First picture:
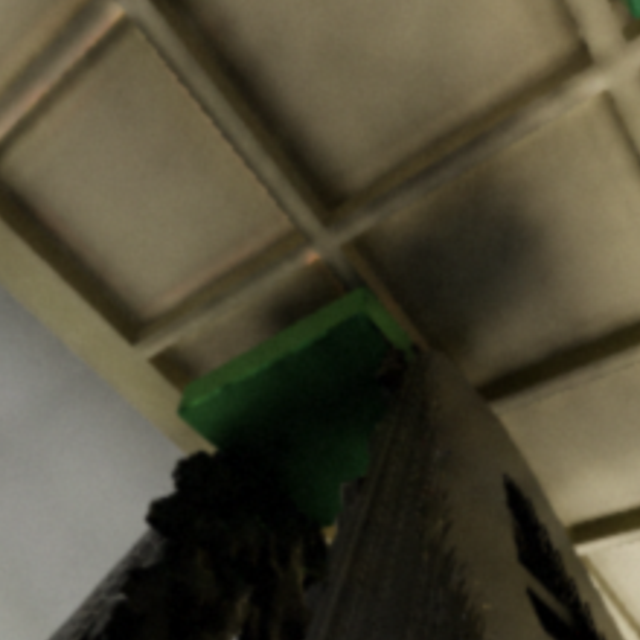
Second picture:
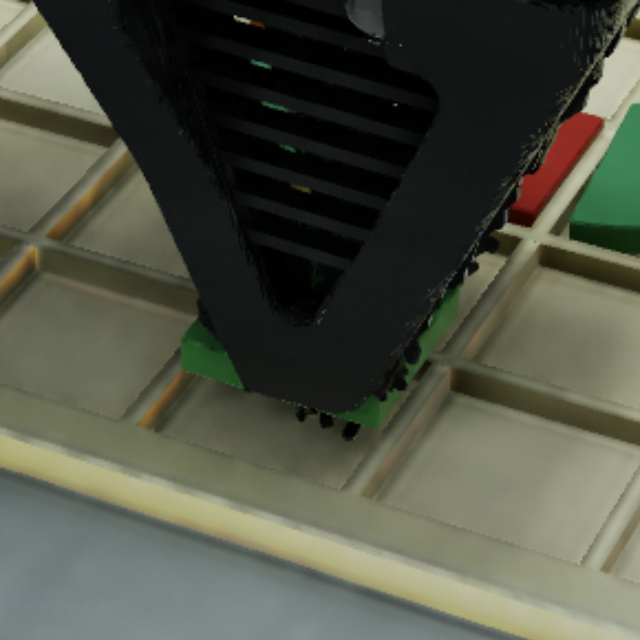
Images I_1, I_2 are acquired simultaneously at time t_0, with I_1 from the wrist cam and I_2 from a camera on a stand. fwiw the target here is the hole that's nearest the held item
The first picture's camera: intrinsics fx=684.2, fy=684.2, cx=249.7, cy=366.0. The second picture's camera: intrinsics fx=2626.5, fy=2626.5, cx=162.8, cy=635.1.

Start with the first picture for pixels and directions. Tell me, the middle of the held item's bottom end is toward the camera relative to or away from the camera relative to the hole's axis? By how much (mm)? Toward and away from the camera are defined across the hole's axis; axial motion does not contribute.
Toward, 2 mm
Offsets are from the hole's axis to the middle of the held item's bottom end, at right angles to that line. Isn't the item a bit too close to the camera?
Yes
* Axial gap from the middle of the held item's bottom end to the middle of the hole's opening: 5 mm
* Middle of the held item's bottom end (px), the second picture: (321, 341)
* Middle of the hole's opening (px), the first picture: (294, 388)
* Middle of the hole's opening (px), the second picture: (286, 393)
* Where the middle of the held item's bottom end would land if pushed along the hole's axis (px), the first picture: (339, 382)
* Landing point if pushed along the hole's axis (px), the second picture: (320, 373)
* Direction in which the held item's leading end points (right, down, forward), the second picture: [0.00, 0.73, 0.68]
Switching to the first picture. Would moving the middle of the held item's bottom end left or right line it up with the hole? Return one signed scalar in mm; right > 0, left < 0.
-5
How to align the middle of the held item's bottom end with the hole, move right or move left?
Left
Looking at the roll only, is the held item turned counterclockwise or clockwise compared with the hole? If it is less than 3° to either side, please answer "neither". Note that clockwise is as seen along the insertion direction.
neither
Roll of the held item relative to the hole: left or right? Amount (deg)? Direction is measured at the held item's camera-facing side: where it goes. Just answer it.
Left, 1°
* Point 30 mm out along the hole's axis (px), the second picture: (287, 184)
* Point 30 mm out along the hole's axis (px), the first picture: (250, 605)
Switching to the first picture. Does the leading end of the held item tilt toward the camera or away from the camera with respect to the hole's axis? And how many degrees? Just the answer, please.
Toward, 1°
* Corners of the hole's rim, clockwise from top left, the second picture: (235, 304), (436, 362), (340, 490), (132, 425)
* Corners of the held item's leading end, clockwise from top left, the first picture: (183, 385), (364, 282), (494, 436), (315, 504)
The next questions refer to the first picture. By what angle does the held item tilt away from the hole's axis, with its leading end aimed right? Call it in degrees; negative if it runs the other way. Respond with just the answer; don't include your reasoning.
-1
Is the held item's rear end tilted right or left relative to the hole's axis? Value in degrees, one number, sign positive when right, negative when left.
1
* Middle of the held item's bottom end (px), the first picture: (336, 410)
